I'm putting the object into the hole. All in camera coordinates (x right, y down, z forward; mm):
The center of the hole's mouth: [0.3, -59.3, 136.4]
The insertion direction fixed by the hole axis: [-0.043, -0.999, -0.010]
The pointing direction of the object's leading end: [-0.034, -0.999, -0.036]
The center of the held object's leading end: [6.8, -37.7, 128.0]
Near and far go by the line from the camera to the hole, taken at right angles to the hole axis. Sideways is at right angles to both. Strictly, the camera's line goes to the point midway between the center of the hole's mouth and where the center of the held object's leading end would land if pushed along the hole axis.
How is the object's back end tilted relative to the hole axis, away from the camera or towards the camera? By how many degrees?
Away, 1°
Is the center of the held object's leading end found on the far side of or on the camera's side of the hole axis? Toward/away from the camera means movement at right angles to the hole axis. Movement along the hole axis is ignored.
Camera's side
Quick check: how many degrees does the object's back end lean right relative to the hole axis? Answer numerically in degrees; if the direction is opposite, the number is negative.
-1
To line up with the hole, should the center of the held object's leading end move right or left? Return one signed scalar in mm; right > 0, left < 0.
-6.0
